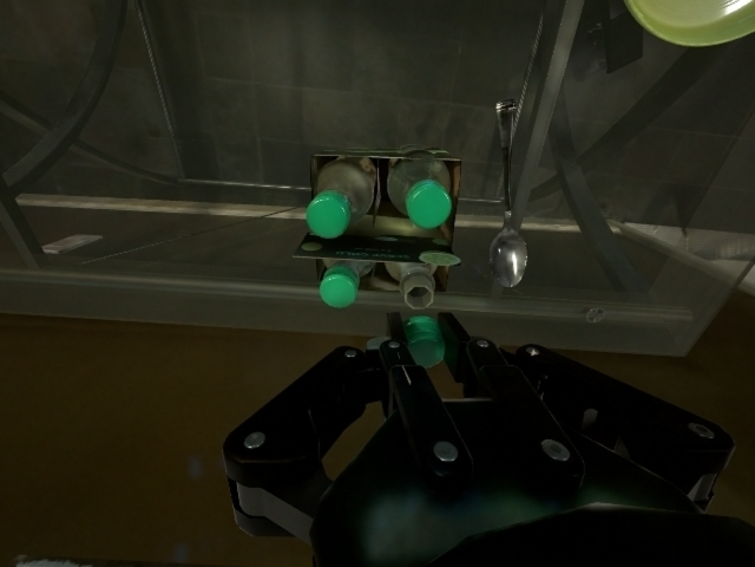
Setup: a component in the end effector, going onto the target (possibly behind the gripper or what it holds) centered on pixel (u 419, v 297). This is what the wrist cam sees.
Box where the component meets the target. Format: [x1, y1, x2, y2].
[350, 280, 470, 400]
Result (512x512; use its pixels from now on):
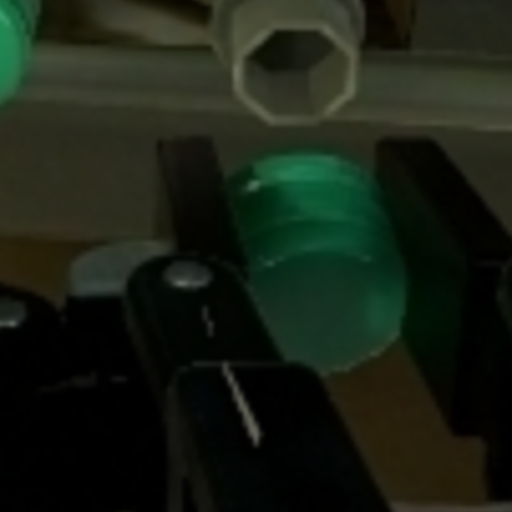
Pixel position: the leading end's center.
(290, 218)
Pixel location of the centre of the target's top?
(295, 74)
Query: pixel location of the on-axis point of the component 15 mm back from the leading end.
(309, 306)
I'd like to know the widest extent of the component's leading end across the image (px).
190 px
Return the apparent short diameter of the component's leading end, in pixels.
128 px
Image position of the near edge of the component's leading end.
(279, 152)
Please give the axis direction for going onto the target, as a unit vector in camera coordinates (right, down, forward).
[0.03, -0.48, 0.88]
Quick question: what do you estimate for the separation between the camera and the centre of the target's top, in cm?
20.0 cm
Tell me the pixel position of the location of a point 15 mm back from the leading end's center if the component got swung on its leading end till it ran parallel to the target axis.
(301, 294)
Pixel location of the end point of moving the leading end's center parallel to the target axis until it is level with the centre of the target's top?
(270, 80)
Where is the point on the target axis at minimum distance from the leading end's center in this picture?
(320, 212)
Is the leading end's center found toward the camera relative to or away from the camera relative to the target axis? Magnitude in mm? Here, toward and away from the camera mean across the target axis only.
0 mm
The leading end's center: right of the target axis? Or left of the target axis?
Left
